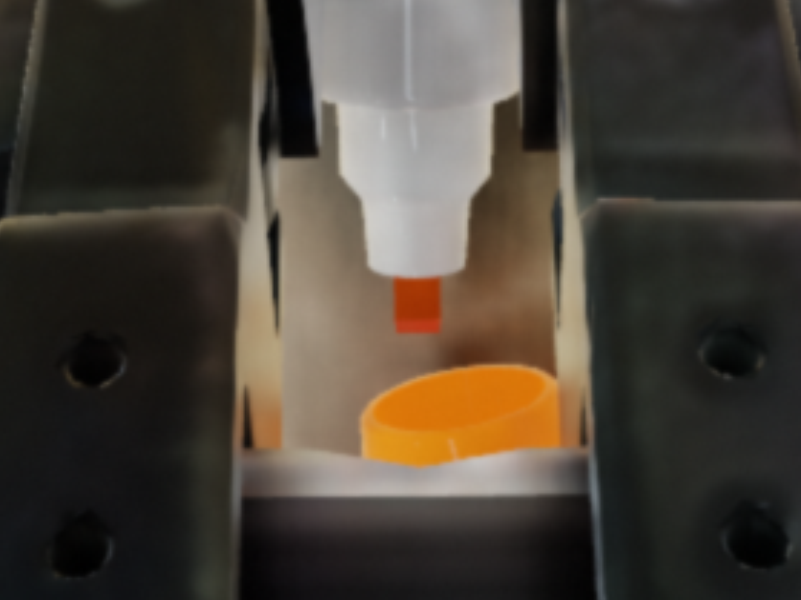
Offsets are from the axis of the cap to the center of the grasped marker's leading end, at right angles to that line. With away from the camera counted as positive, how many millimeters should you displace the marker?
-3.3 mm
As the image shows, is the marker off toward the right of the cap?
No
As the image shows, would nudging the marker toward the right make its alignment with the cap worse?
No
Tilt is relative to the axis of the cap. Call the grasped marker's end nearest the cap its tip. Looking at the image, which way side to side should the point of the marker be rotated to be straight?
Right
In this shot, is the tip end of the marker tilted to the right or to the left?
It's tilted to the left.
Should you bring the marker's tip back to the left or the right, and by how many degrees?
The right, 9°
